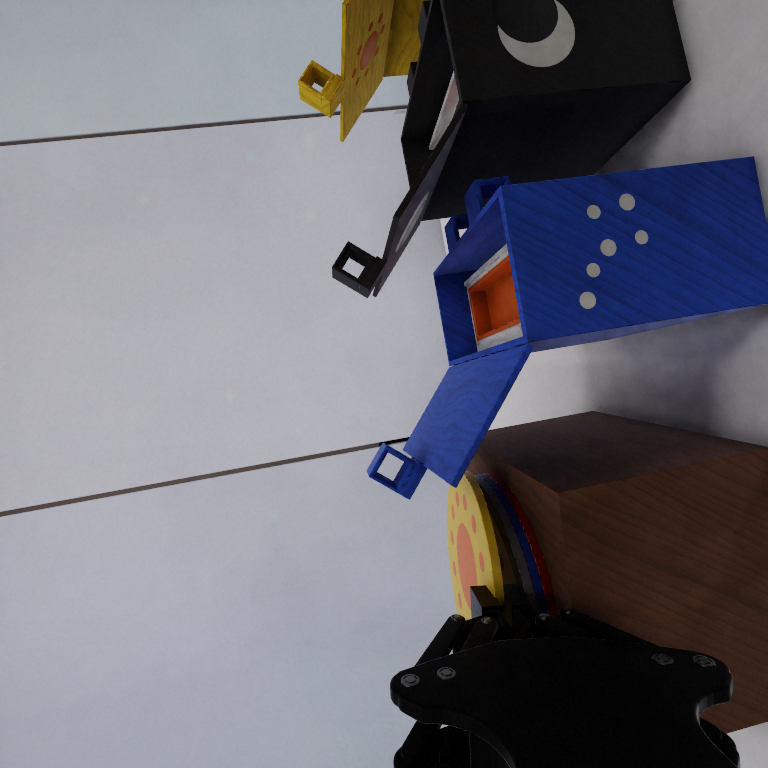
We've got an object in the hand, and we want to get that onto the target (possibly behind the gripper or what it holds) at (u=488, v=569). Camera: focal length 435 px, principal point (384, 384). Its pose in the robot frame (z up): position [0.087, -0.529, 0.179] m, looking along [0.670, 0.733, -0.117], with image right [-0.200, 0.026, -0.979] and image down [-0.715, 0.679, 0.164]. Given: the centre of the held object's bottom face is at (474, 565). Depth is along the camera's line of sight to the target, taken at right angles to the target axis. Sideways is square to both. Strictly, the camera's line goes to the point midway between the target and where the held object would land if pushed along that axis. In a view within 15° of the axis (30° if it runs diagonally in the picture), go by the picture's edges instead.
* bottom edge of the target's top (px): (518, 677)
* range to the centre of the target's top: 24.3 cm
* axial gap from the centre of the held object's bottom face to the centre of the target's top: 7 mm
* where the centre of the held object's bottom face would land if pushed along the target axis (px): (488, 561)
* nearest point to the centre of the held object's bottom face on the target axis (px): (474, 572)

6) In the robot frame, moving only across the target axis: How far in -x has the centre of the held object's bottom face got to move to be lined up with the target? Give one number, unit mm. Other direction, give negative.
+2

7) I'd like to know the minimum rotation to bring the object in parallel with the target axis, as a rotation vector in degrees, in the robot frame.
[-2, -7, 0]

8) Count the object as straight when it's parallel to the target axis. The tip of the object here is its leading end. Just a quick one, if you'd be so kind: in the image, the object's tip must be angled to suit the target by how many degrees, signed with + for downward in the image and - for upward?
-8°

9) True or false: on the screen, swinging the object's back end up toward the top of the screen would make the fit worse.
True

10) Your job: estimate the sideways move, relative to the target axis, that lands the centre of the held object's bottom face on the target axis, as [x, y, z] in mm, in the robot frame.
[-1.8, 5.3, 0.0]

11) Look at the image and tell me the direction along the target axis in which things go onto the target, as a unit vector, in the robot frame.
[0.00, 0.00, -1.00]

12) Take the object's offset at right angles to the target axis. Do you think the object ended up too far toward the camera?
Yes

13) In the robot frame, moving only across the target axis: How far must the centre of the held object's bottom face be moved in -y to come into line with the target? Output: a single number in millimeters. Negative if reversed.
-5
